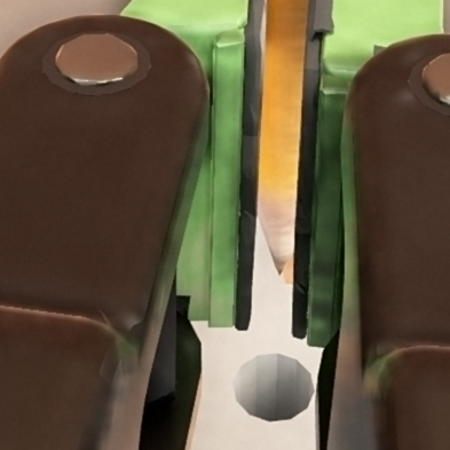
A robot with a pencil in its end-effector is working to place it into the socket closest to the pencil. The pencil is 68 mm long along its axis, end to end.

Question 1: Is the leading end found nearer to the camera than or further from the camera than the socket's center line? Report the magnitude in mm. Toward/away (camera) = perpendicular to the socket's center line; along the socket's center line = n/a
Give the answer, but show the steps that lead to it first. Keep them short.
Leading end at (279,275), socket at (273,386)
Gap along the axis ≈ 9.6 mm
Pushed straight in, it lands at (277,330)
Its miss has a component of 56.9 px further from the camera
Scale that way ≈ 7.68 px/mm
Offset = 56.9 / 7.68 = 7.4 mm
So: further, 7.4 mm
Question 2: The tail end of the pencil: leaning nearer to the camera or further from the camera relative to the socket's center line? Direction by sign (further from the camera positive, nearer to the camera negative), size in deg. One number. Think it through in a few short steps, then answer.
If it were straight, the pencil would be seen about 38° from end-on
It's seen about 39° from end-on
Its tail end leans 39 - 38 = 1° further from the camera, so its leading end points nearer to the camera
So: 1
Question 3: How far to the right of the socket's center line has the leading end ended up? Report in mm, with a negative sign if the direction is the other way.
0.2
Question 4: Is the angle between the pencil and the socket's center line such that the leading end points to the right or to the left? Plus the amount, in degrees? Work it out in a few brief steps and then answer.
Leading end at (279,275)
30 mm back along its center line: (292,67)
If it were straight, that would be at (287,71)
The difference has a component of 5.0 px to the right
At about 11.02 px/mm, that's 5.0 / 11.02 = 0.5 mm
Its tail end leans asin(0.5 / 30) = 1° that way, so its leading end points to the left
So: left, 1 degree
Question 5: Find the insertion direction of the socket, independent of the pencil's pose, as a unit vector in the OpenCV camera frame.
[0.04, 0.71, 0.70]
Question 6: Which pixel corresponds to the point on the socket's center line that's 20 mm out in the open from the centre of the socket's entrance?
(277,270)
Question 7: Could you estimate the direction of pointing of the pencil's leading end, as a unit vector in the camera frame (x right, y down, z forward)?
[0.02, 0.73, 0.69]
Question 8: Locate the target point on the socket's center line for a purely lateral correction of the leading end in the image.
(275,333)
